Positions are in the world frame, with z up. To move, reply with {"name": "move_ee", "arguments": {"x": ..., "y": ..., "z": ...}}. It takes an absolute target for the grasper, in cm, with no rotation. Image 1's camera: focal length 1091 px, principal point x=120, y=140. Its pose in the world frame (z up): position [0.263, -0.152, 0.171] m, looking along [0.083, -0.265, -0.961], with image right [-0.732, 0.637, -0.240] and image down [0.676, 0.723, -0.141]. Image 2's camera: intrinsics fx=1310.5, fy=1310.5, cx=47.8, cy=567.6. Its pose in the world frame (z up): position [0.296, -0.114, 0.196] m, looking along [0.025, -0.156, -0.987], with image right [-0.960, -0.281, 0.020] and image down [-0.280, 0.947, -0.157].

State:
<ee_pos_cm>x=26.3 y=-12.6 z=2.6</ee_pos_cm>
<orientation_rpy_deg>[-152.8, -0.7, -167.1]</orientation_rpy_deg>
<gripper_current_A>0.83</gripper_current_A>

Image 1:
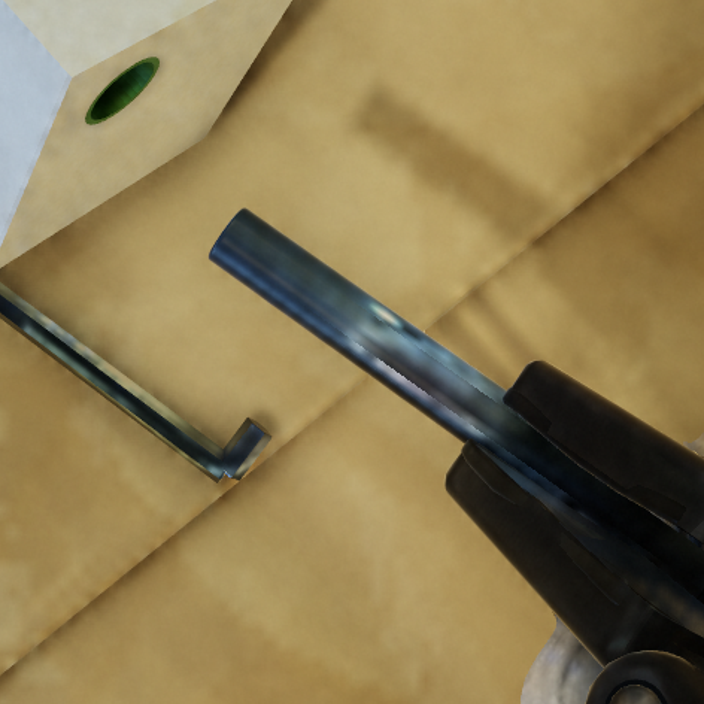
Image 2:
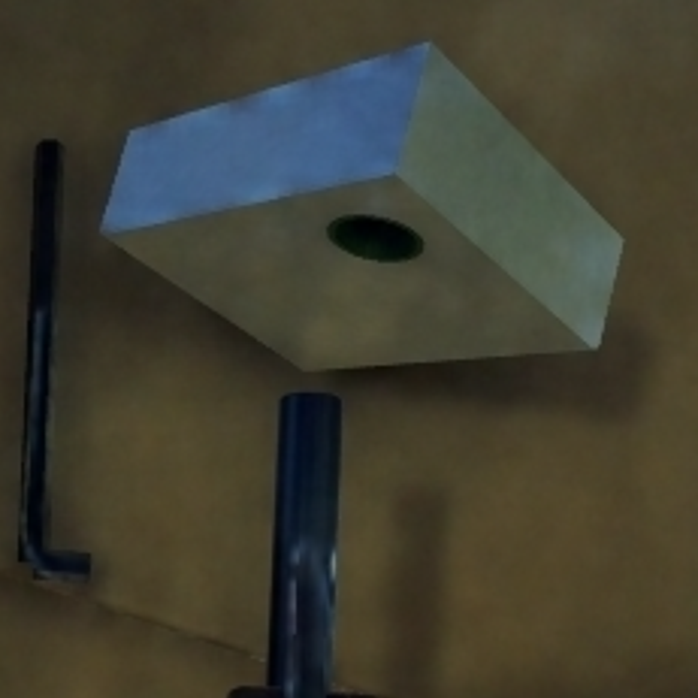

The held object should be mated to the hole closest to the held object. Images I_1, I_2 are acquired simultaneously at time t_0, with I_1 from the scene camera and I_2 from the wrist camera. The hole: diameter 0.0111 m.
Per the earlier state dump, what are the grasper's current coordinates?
x=26.3 y=-12.6 z=2.6
